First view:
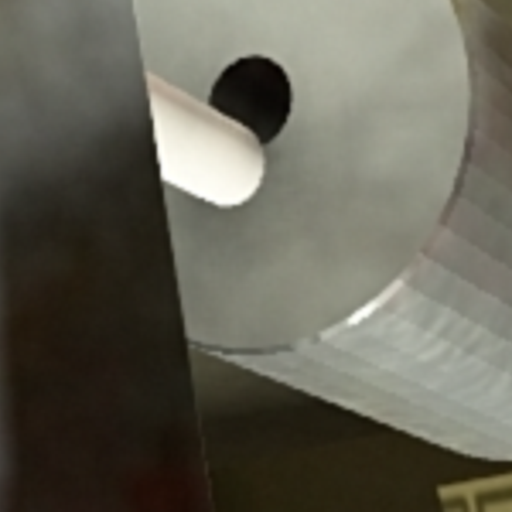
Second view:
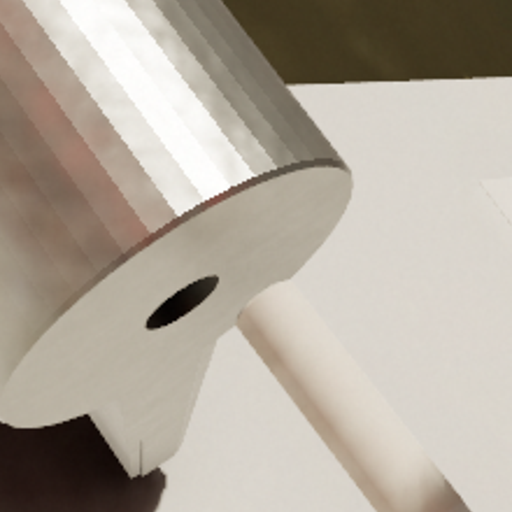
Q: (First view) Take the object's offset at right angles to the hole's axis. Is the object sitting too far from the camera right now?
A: No

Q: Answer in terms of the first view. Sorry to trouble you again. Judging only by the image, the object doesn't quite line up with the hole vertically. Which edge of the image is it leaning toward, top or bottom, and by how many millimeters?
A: Bottom, 5.5 mm
